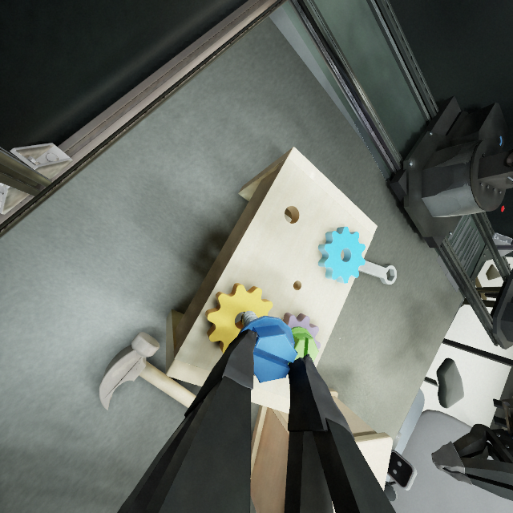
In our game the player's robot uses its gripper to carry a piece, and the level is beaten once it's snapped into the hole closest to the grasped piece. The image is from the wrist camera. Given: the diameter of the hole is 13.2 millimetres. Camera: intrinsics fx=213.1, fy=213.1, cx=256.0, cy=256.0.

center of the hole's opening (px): [243, 320]
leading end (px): [247, 317]
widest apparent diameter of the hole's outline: 18 px
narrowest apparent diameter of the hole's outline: 16 px
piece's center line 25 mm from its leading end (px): [256, 331]
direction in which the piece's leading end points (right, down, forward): [-0.26, -0.08, 0.96]
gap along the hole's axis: 1.6 mm
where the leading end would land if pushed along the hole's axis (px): [247, 317]
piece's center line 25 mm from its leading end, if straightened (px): [262, 329]
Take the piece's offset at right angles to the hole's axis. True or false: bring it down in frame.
True
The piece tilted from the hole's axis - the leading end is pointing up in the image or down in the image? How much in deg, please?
3 degrees up
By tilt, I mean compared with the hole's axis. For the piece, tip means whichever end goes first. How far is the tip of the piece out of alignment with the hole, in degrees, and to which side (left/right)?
9 degrees, right
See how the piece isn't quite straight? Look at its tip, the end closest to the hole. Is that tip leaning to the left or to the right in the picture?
Right
